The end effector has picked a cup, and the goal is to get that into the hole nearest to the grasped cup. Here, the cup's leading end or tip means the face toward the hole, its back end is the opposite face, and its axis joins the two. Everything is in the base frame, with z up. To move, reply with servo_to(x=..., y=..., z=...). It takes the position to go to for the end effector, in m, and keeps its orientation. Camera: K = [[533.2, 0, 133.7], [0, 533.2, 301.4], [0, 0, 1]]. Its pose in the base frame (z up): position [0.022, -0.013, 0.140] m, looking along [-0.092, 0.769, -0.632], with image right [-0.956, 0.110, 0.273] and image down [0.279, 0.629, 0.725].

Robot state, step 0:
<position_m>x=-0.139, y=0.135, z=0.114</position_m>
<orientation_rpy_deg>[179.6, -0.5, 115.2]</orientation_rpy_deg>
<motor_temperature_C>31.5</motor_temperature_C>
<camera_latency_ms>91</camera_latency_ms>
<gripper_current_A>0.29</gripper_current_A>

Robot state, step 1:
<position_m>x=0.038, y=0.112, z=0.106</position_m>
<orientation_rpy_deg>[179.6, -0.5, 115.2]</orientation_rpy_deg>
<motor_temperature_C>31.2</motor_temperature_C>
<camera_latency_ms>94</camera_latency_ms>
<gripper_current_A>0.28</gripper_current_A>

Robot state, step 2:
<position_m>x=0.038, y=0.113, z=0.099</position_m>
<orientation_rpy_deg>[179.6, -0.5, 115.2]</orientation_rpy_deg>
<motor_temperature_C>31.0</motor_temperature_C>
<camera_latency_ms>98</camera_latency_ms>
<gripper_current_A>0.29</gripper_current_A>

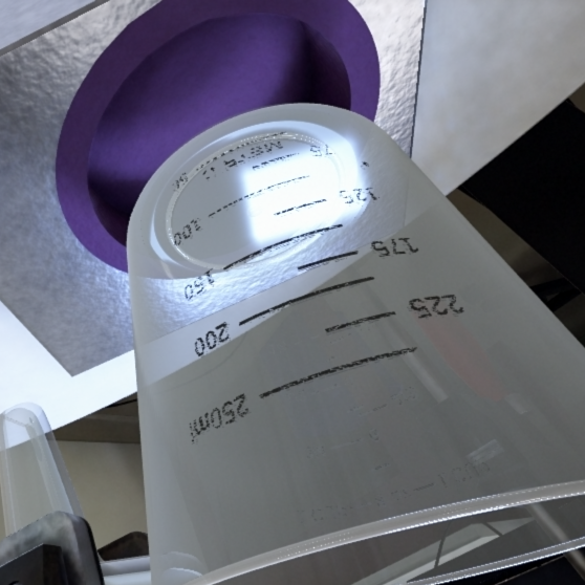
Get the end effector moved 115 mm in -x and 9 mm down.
servo_to(x=-0.077, y=0.113, z=0.090)
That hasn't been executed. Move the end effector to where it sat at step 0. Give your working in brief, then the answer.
Now at x=0.038, y=0.113, z=0.099
Move by x=-0.177, y=0.022, z=0.015
x: 0.038 - 0.177 = -0.139
y: 0.113 + 0.022 = 0.135
z: 0.099 + 0.015 = 0.114
So: servo_to(x=-0.139, y=0.135, z=0.114)
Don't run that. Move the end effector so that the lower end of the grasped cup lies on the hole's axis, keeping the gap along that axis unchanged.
servo_to(x=0.041, y=0.108, z=0.099)
